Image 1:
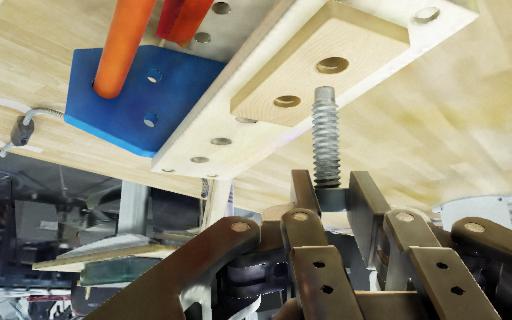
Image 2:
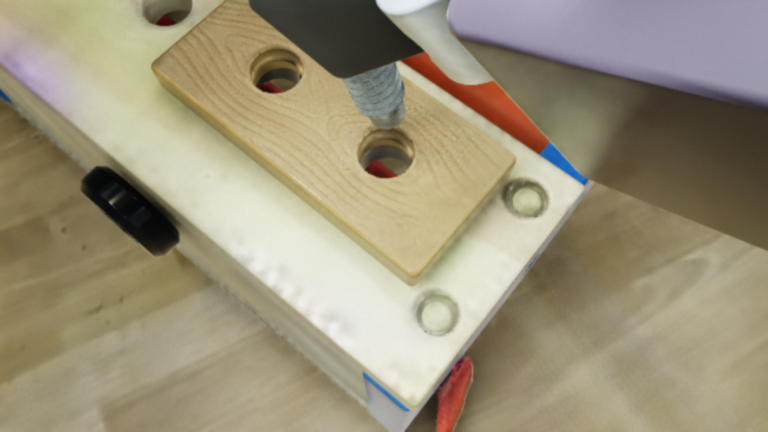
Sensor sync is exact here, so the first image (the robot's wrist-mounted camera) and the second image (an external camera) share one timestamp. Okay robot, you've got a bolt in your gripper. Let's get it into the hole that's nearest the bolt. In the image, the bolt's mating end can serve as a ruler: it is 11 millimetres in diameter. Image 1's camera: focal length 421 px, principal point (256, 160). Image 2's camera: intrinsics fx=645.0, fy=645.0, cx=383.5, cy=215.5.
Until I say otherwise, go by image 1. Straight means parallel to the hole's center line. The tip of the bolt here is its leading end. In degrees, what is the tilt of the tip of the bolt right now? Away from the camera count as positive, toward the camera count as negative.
-15°
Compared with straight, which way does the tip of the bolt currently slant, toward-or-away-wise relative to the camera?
Toward the camera
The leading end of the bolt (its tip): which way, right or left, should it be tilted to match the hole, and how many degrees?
Left, 3°
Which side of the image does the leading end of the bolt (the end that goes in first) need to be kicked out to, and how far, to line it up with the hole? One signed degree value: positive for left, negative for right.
3°
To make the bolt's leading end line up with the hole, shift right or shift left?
Right
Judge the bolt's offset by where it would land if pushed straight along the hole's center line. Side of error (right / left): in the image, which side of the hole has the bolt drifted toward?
Left
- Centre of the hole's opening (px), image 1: (332, 66)
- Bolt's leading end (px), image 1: (324, 87)
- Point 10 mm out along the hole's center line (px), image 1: (334, 87)
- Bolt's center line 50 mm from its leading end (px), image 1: (328, 209)
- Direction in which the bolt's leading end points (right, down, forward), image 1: [-0.02, -1.00, 0.08]
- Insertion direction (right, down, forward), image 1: [-0.02, -0.94, 0.33]
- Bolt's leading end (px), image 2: (388, 115)
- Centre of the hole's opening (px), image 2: (385, 152)
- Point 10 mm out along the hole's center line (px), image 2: (385, 131)
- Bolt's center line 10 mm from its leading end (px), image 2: (377, 89)
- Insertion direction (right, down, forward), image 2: [0.00, 0.38, 0.93]
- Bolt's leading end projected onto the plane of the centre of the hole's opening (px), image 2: (388, 137)
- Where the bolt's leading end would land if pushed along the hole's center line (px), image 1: (322, 66)
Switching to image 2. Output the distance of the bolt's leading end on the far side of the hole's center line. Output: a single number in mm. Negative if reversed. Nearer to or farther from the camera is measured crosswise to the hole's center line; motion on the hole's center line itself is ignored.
4
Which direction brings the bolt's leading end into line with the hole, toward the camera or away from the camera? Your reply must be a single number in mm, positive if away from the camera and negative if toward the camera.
-4
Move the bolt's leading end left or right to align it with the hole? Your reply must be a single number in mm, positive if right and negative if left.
-1
